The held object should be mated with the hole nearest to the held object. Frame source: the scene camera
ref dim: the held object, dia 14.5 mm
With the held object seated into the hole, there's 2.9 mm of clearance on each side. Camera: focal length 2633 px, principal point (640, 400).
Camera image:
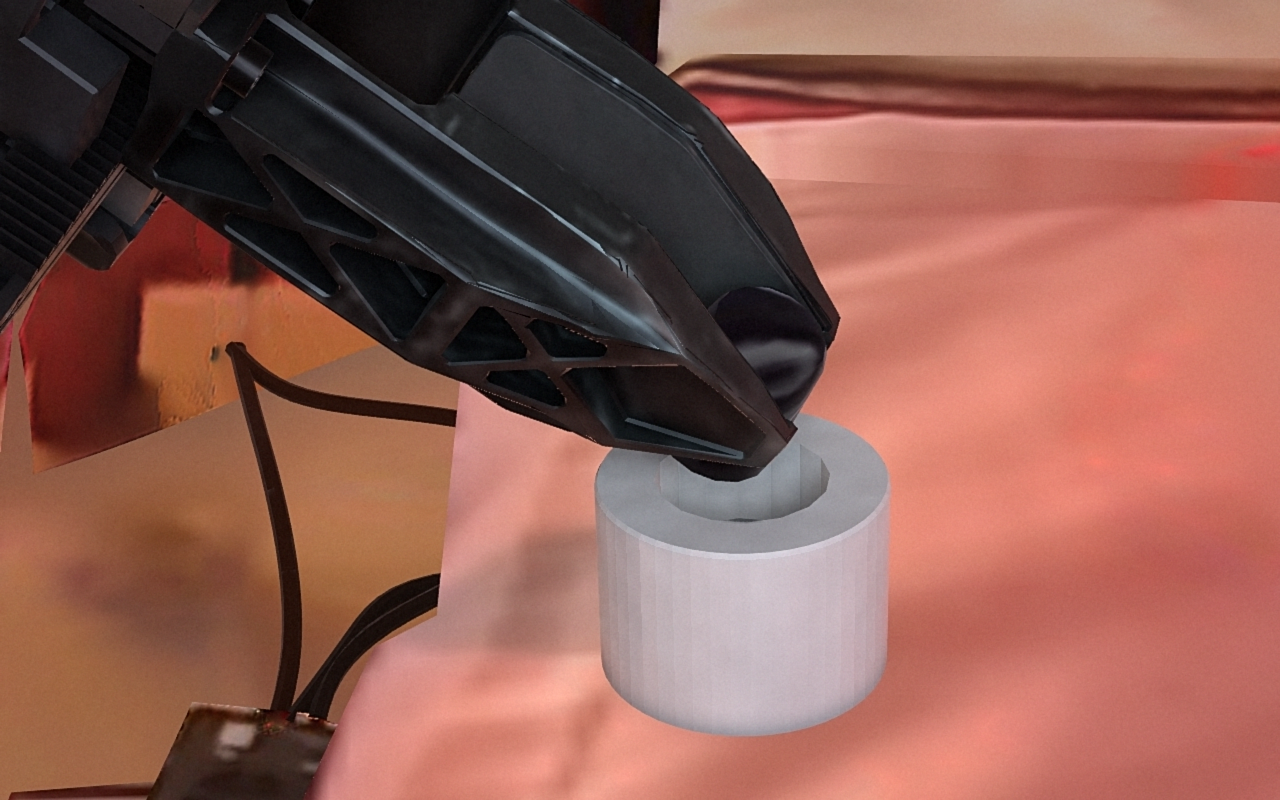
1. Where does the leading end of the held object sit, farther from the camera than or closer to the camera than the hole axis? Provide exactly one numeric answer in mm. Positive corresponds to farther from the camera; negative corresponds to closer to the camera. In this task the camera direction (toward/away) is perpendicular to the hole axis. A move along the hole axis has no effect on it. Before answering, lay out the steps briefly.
Lower end at (714, 432), hole at (742, 476)
Gap along the axis ≈ 5.5 mm
Pushed straight in, it lands at (714, 472)
Its miss has a component of 4.2 px farther from the camera
Scale that way ≈ 4.27 px/mm
Offset = 4.2 / 4.27 = 1.0 mm
Answer: 1.0
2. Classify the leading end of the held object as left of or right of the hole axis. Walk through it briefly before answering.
Lower end at (714, 432), hole at (742, 476)
Gap along the axis ≈ 5.5 mm
Pushed straight in, it lands at (714, 472)
Its miss has a component of 27.3 px left
Scale that way ≈ 8.47 px/mm
Offset = 27.3 / 8.47 = 3.2 mm
Answer: Left
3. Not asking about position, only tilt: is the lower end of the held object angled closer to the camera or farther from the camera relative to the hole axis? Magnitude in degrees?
20 deg farther
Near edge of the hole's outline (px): (743, 522)
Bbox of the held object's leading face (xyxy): [654, 384, 772, 481]
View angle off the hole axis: 60 deg
